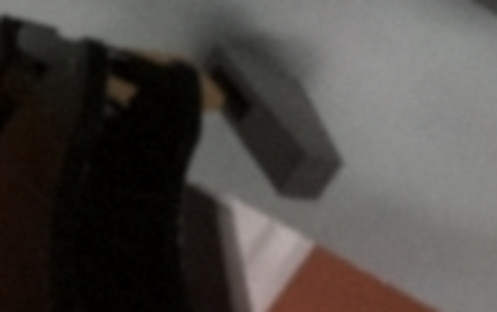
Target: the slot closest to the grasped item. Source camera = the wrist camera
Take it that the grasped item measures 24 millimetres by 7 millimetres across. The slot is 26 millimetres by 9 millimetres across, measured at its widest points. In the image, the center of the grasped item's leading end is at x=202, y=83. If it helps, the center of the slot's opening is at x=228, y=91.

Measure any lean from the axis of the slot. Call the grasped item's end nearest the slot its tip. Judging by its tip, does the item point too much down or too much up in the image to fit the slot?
up

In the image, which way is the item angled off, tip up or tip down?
Tip up

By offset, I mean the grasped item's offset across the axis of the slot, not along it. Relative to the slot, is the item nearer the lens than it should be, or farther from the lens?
Nearer

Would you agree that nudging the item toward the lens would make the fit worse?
Yes

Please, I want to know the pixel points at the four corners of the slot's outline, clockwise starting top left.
x=217, y=61, x=252, y=105, x=239, y=124, x=206, y=78

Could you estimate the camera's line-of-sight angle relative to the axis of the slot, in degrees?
43.4 degrees

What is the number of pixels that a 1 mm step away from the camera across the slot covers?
1.9

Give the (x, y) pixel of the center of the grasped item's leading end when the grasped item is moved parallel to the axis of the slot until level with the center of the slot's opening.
x=242, y=93
